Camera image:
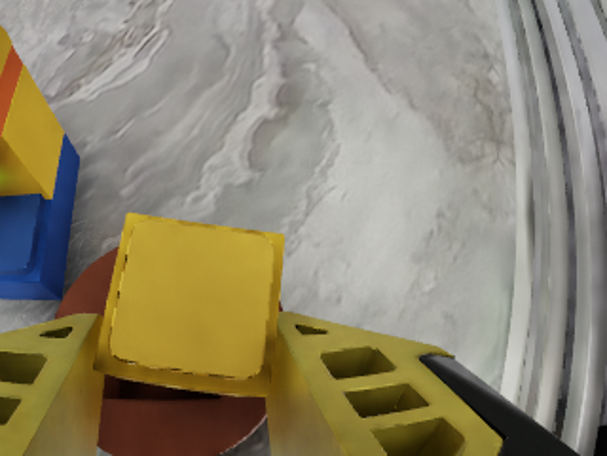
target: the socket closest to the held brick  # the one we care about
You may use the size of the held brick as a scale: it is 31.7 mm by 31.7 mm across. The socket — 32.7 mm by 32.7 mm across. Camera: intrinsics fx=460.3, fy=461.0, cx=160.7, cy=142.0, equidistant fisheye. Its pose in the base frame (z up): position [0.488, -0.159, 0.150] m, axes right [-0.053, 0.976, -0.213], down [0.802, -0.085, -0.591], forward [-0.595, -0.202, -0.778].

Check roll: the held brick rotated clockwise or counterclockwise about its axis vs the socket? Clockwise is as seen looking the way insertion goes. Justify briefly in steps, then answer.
Across its leading end, its midline runs from (130, 320) to (249, 338)
Matched to the socket, that would run from (129, 330) to (249, 328)
So it's rolled about 10° clockwise
Answer: Clockwise

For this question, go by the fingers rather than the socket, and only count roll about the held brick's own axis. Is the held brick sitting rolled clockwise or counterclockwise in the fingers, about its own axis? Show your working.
Across its leading end, its midline runs from (130, 320) to (249, 338)
Square in the fingers, that would run from (129, 329) to (249, 328)
So it's rolled about 9° clockwise
Answer: Clockwise

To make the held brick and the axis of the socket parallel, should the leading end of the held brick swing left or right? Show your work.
Leading end at (189, 330)
30 mm back along its center line: (192, 310)
If it were straight, that would be at (166, 296)
The difference has a component of 25.6 px right
At about 4.9 px/mm, that's 25.6 / 4.9 = 5.2 mm
Its back end leans asin(5.2 / 30) = 10° that way, so its leading end points left
Answer: Right

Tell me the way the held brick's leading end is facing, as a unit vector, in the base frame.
[-0.09, -0.18, -0.98]

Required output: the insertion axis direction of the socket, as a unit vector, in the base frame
[0.00, 0.00, -1.00]

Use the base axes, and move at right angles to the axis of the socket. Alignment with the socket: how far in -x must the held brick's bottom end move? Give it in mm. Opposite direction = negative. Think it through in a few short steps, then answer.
Move right ≈ -9.3 mm, along [-0.05, 1.00, 0.00]
Move down in the image ≈ 1.4 mm, along [1.00, 0.05, 0.00]
x: -9.3 × -0.05 + 1.4 × 1.0 = 1.9 mm
Answer: -1.9

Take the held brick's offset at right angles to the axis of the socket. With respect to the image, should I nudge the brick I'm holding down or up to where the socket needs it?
down

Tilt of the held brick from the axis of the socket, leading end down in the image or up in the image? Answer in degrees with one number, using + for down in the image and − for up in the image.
-6

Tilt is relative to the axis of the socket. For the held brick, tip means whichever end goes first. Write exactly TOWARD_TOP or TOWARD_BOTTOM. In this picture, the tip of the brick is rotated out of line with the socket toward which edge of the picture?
TOWARD_TOP
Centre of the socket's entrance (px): (162, 343)
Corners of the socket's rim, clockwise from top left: (110, 292), (218, 286), (221, 398), (103, 398)
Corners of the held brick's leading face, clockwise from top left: (141, 264), (256, 281), (241, 396), (118, 378)
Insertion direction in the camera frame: [0.21, 0.59, 0.78]
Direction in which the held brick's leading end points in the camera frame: [0.04, 0.52, 0.85]
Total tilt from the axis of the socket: 12°
